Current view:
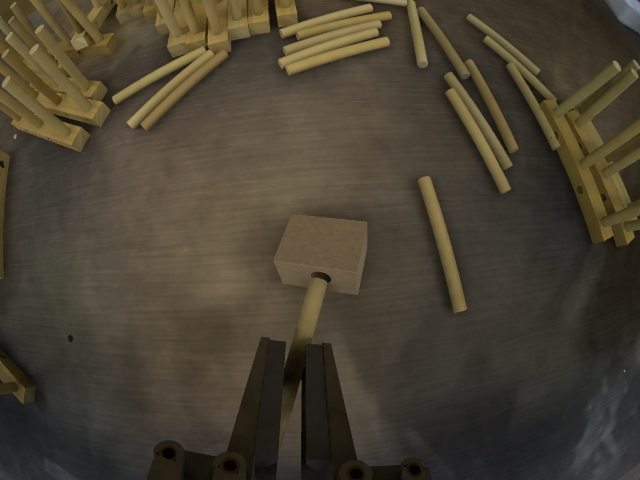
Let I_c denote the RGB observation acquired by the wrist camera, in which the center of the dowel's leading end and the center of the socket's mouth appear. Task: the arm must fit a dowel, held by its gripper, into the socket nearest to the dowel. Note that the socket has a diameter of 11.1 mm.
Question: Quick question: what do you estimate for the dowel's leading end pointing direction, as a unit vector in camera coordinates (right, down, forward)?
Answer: [0.25, -0.84, 0.47]
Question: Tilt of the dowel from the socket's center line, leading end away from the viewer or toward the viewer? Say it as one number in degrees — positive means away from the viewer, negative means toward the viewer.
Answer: -8
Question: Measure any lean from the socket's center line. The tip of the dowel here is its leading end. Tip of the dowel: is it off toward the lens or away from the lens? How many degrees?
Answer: Toward the lens, 8°
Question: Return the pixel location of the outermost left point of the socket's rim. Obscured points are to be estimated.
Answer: (310, 274)
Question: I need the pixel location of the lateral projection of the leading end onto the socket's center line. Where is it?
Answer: (320, 278)
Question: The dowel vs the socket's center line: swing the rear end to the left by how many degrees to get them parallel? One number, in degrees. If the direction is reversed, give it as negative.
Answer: 0
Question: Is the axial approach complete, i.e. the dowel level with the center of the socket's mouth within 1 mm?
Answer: Yes
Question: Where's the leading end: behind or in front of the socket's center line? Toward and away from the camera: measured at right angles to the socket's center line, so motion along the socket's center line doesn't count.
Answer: Behind
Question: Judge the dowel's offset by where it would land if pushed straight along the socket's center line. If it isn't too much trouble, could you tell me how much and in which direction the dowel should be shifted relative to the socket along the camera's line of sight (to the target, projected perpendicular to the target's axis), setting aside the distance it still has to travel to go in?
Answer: 2.5 mm toward the camera
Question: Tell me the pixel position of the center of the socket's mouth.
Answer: (321, 277)
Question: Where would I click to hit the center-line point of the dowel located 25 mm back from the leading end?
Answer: (306, 324)
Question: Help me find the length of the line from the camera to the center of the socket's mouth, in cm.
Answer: 16.7 cm
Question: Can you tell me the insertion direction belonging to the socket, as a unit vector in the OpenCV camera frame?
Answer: [0.24, -0.77, 0.59]
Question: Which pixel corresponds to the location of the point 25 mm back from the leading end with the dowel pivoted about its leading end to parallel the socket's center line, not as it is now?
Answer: (307, 323)
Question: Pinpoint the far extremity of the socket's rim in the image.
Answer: (319, 282)
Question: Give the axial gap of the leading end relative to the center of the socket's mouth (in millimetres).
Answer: 0.8
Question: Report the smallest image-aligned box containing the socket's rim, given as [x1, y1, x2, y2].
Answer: [310, 271, 331, 283]
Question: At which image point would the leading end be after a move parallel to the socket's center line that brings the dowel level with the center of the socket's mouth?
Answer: (319, 279)
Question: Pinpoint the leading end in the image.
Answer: (319, 280)
